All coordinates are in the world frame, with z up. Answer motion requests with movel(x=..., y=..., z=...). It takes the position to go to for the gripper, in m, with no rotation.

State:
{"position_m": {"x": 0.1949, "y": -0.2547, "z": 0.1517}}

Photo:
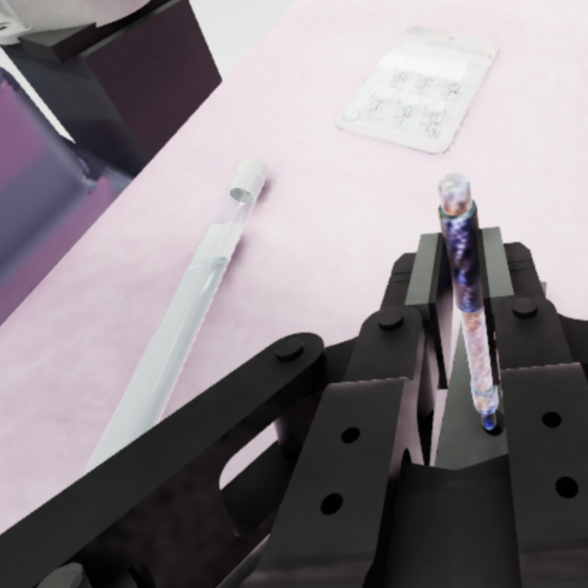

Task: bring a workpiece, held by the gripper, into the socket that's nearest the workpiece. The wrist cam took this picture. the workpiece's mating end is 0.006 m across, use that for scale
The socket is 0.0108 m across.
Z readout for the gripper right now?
0.1517
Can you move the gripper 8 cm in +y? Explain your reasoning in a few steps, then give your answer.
Now at {"x": 0.1949, "y": -0.2547, "z": 0.1517}
Move by {"x": 0.0000, "y": 0.0800, "z": 0.0000}
x: 0.1949 + 0.0000 = 0.1949
y: -0.2547 + 0.0800 = -0.1747
z: 0.1517 + 0.0000 = 0.1517
Answer: movel(x=0.1949, y=-0.1747, z=0.1517)
